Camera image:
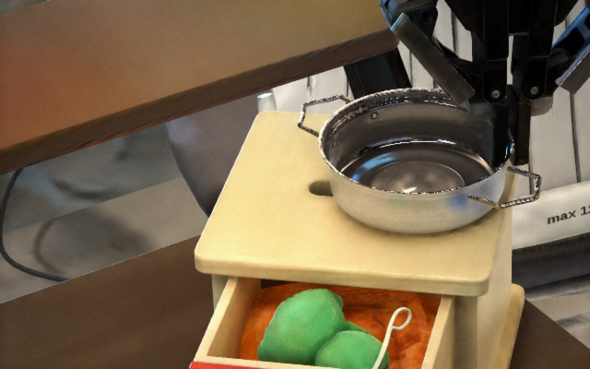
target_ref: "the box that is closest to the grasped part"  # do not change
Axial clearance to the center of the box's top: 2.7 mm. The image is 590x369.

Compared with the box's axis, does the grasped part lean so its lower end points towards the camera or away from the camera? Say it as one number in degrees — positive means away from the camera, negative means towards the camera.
3
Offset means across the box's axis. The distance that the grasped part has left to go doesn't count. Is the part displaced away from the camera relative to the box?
No
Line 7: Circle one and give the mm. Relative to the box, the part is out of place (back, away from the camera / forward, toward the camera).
Forward, toward the camera, 4.8 mm
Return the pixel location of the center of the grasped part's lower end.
[417, 188]
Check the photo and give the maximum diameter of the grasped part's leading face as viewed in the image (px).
166 px
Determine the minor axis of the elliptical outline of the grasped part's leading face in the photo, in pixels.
92 px
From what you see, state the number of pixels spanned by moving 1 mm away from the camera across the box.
1.0
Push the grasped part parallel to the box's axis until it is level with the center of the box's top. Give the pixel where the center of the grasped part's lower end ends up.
[417, 193]
